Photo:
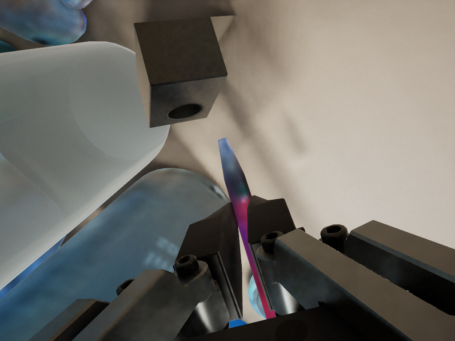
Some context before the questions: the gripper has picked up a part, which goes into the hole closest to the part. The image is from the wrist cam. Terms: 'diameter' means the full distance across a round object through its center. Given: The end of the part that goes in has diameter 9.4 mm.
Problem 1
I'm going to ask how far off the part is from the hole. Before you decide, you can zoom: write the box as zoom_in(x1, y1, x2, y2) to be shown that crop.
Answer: zoom_in(140, 80, 300, 240)
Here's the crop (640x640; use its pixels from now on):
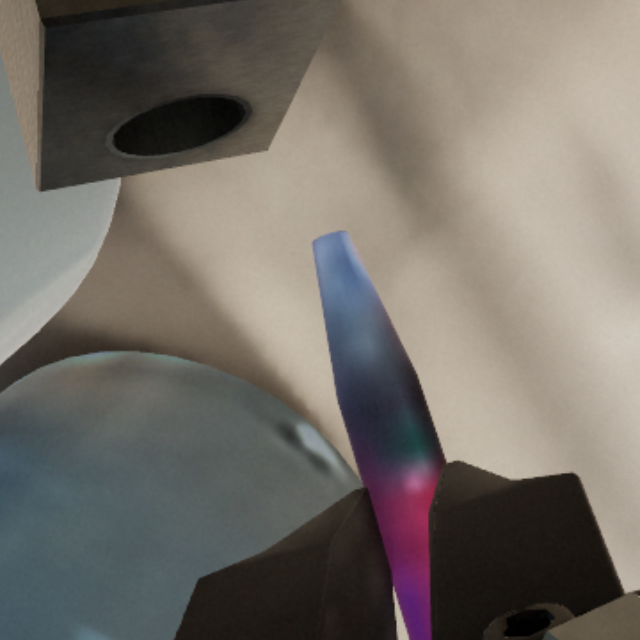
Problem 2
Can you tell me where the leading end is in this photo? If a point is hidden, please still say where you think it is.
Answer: (330, 238)
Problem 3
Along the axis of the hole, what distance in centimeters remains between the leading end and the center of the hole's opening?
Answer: 1.3 cm
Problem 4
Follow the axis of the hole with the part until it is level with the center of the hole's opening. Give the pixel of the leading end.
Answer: (298, 132)
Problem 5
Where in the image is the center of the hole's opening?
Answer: (179, 127)
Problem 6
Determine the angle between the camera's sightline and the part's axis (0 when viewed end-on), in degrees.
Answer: 73°
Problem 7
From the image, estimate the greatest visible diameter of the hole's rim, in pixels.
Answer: 137 px
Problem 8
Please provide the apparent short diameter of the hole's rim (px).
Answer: 50 px
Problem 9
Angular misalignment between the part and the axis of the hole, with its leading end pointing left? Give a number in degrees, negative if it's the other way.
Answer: 1
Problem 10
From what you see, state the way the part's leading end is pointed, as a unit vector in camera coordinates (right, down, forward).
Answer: [-0.29, -0.93, 0.20]
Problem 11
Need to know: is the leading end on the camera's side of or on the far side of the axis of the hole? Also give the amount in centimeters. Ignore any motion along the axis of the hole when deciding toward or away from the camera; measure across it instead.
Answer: far side, 1.2 cm
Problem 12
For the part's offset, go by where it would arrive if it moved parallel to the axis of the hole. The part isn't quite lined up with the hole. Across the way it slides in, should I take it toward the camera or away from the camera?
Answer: toward
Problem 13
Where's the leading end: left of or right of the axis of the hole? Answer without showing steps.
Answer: right
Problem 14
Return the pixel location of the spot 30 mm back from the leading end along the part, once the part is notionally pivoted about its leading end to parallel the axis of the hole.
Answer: (403, 490)
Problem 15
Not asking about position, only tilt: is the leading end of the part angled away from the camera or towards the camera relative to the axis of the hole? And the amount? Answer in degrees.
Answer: away, 3°
